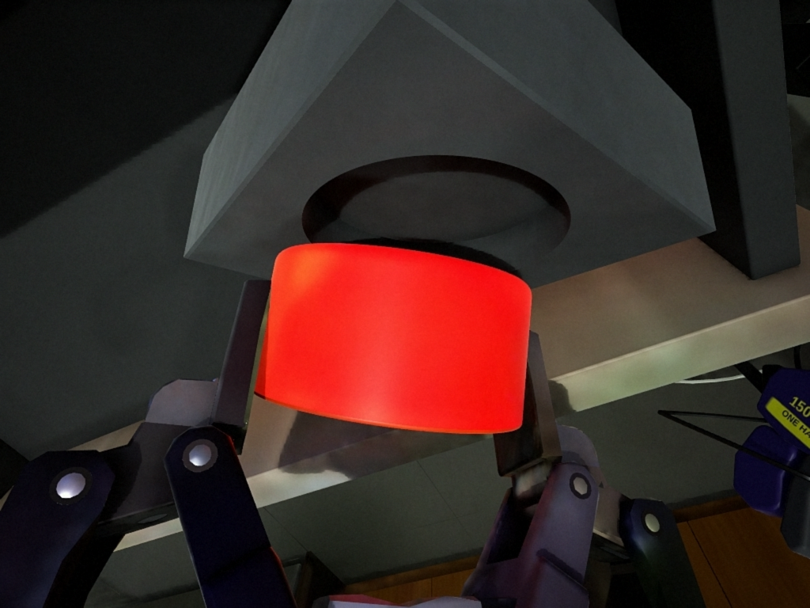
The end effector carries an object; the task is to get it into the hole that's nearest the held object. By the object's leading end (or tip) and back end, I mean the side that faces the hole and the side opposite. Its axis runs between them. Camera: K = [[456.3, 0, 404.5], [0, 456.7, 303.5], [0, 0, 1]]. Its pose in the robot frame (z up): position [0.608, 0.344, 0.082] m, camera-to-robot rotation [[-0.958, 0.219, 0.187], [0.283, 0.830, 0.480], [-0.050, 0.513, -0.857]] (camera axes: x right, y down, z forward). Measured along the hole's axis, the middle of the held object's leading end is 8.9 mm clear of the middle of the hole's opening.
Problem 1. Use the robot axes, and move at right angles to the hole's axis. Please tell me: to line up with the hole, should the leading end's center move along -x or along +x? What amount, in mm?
-x, 8.3 mm

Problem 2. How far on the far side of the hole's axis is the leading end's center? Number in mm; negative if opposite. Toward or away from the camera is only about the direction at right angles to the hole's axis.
4.2

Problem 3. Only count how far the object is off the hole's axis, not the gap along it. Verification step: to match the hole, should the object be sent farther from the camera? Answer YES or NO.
NO

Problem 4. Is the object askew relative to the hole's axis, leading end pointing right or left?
Right

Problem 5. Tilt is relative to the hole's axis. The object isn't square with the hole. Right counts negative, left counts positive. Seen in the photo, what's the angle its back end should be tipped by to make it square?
-7°

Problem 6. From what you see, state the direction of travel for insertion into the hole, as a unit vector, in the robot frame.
[-0.17, -0.63, -0.76]

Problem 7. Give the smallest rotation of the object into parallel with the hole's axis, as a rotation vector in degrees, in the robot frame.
[11, -9, 5]

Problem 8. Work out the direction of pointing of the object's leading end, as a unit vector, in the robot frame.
[-0.33, -0.74, -0.58]

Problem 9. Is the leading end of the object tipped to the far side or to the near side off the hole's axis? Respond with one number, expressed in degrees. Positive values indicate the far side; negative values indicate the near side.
-14

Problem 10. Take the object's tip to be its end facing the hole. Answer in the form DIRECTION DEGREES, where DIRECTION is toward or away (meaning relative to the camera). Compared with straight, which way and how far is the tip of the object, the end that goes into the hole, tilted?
toward 14
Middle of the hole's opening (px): (433, 236)
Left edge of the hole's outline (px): (305, 234)
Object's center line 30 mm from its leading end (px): (389, 381)
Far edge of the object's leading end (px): (410, 287)
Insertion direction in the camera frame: [0.03, -0.95, 0.32]
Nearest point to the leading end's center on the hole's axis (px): (433, 266)
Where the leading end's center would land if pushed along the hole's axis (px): (405, 242)
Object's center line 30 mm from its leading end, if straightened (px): (401, 381)
